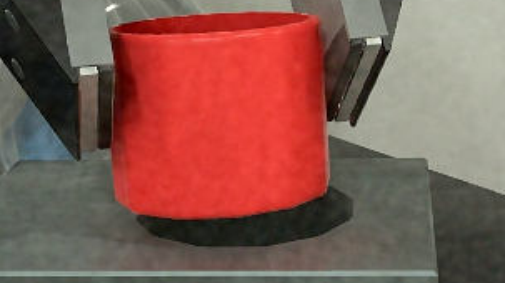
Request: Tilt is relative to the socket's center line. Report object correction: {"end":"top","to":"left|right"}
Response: {"end":"top","to":"right"}
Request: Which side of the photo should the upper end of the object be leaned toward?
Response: The right.
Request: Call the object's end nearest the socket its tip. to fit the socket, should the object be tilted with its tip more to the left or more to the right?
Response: left
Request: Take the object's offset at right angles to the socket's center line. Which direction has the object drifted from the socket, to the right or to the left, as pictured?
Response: It has drifted to the left.
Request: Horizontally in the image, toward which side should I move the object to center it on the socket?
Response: The right.
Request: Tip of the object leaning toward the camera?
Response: Yes
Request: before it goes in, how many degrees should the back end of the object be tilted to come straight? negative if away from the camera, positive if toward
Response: +4°
